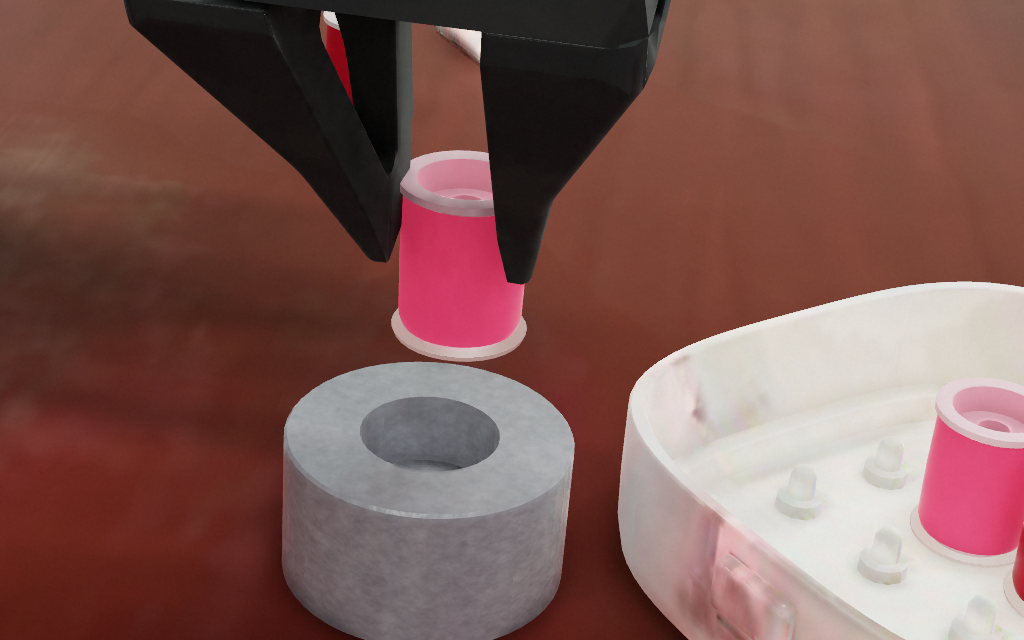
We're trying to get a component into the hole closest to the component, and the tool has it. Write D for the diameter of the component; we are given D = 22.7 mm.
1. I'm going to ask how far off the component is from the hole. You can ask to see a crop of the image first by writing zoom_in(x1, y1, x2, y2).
zoom_in(250, 90, 720, 560)
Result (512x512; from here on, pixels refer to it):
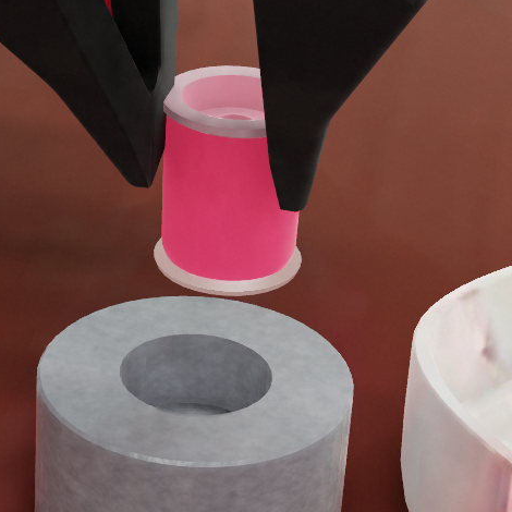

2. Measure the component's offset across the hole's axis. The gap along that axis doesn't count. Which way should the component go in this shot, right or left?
It should go left.

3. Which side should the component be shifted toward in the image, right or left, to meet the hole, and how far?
Left, 3.8 mm

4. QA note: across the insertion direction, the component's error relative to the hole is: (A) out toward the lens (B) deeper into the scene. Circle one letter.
A

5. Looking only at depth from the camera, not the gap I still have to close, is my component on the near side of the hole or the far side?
It's on the near side.

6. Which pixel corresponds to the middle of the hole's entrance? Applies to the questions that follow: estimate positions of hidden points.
(196, 373)

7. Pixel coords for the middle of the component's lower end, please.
(227, 260)

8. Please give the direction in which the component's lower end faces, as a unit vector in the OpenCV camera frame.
[-0.07, 0.88, 0.47]

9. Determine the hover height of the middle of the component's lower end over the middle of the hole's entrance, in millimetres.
21.5

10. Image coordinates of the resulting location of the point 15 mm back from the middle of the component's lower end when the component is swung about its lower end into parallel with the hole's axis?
(233, 172)

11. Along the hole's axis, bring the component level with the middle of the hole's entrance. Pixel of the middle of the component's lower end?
(219, 378)
